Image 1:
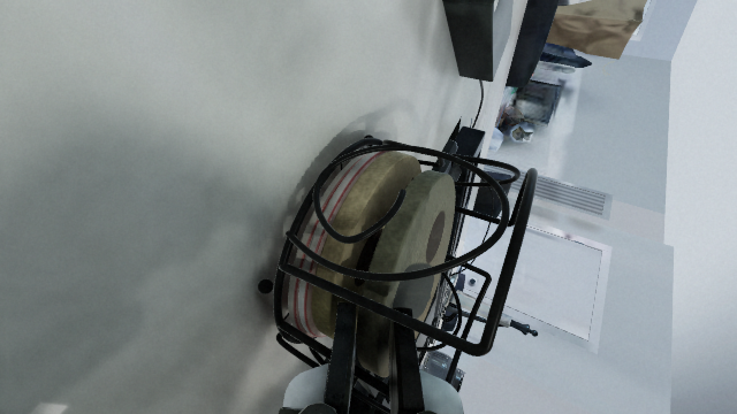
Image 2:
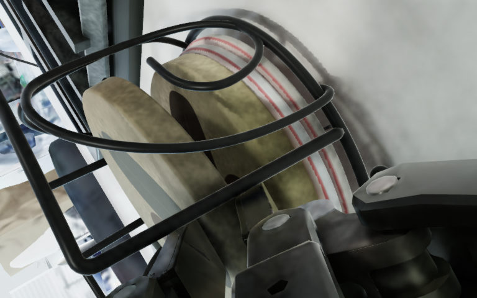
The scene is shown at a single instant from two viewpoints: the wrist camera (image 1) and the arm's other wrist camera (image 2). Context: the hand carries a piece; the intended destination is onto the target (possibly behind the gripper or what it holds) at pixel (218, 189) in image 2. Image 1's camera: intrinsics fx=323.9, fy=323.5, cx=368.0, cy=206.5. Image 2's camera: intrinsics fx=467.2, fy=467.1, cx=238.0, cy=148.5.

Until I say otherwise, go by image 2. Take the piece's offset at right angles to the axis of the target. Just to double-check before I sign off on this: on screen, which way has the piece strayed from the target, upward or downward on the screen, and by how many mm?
Upward, 2 mm
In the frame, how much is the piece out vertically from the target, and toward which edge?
2 mm, toward the top edge
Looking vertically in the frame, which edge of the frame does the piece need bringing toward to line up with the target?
The bottom edge
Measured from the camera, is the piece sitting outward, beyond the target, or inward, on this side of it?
Inward
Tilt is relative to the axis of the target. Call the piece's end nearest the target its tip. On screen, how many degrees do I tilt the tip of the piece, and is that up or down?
5°, down
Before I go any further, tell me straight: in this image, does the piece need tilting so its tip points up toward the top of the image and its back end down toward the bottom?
No
